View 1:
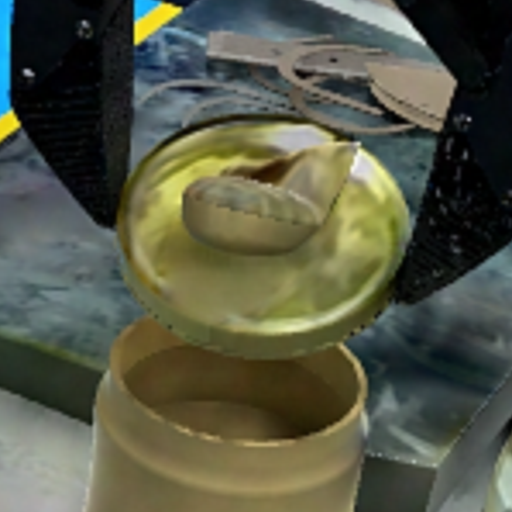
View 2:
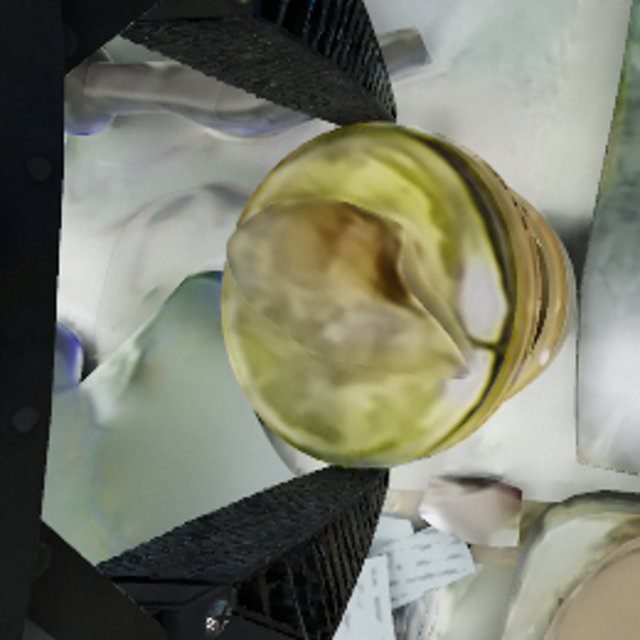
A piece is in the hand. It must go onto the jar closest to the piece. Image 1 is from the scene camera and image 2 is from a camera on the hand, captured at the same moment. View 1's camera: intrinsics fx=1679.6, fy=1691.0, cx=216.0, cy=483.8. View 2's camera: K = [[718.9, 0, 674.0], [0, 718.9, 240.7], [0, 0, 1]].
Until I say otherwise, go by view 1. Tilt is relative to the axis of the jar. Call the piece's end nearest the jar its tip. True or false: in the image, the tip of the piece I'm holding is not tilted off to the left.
True
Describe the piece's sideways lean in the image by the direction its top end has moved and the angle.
Left, 3.1°
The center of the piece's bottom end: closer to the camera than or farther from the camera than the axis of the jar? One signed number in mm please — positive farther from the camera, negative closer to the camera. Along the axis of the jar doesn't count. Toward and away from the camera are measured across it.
0
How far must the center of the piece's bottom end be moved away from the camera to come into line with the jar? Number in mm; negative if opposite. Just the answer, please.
0
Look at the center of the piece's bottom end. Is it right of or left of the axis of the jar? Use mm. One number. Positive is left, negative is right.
-1
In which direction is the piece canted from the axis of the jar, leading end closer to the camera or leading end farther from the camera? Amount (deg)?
Farther, 20.3°
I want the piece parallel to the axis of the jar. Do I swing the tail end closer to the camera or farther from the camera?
Farther
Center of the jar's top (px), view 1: (239, 368)
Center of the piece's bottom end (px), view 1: (261, 241)
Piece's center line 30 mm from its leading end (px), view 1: (267, 168)
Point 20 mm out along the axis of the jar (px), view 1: (247, 312)
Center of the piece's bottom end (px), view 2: (387, 292)
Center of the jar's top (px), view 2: (428, 291)
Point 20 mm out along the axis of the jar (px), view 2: (412, 290)
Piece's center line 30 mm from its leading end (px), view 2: (297, 292)
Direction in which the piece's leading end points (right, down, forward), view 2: [0.25, 0.07, 0.96]
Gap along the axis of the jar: 44 mm
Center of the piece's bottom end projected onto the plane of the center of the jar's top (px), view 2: (428, 294)
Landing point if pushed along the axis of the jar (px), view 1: (241, 369)
